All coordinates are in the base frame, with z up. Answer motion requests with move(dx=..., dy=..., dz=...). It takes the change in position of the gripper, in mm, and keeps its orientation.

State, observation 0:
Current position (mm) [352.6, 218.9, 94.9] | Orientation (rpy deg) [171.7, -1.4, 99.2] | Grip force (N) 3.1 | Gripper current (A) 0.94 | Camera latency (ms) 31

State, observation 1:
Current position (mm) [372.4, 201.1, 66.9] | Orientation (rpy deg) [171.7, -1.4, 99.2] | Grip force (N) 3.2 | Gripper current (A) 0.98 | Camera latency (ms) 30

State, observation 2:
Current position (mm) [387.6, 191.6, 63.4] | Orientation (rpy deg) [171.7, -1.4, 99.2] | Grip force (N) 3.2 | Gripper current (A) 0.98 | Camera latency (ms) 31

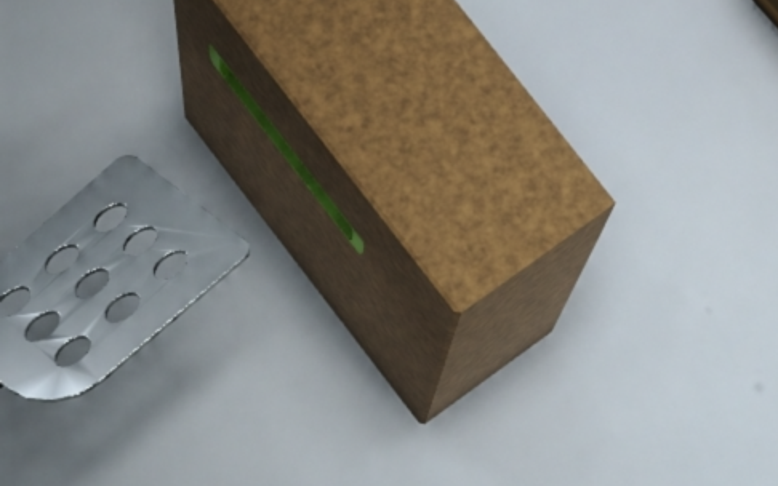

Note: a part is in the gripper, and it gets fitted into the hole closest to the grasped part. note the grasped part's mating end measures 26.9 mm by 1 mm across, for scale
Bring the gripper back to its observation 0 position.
move(dx=-35.0, dy=27.3, dz=31.5)

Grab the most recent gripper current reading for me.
0.98 A
